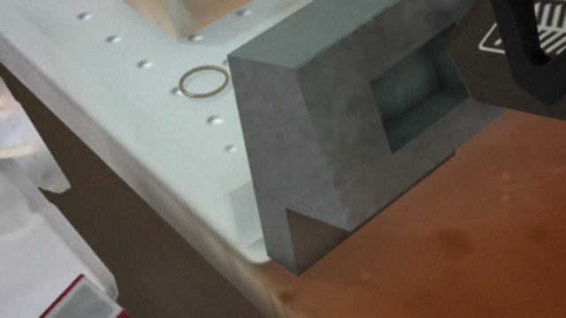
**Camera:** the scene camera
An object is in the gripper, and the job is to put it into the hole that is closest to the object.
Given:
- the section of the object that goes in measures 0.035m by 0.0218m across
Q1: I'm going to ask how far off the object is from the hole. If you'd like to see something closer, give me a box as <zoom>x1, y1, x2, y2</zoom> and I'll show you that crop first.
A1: <zoom>286, 0, 566, 280</zoom>
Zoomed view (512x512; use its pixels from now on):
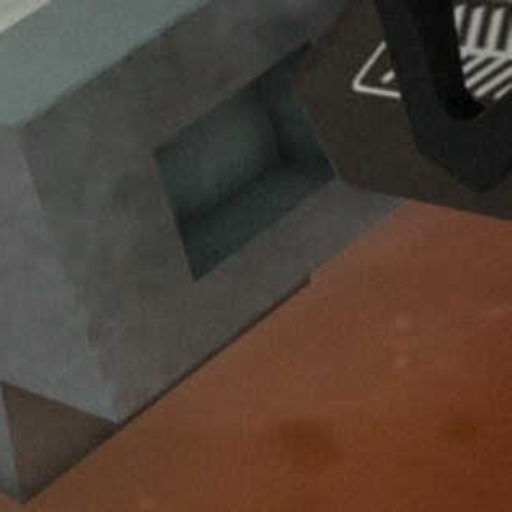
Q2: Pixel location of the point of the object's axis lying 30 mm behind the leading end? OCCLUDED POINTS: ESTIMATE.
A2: (495, 87)
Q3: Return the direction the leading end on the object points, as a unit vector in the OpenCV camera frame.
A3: [-0.62, -0.18, 0.76]
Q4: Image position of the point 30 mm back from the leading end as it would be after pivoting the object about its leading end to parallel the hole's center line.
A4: (492, 88)
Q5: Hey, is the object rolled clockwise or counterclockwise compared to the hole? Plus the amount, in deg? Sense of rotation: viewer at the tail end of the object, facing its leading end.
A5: Counterclockwise, 14°
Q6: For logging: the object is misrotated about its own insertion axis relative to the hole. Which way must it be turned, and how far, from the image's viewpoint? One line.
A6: clockwise 14 degrees
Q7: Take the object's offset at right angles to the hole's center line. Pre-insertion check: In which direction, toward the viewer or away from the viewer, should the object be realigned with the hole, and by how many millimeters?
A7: Toward the viewer, 19.7 mm
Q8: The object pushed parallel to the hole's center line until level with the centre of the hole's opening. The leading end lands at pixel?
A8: (349, 68)
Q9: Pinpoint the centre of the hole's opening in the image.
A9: (252, 160)
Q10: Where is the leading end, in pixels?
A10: (356, 69)
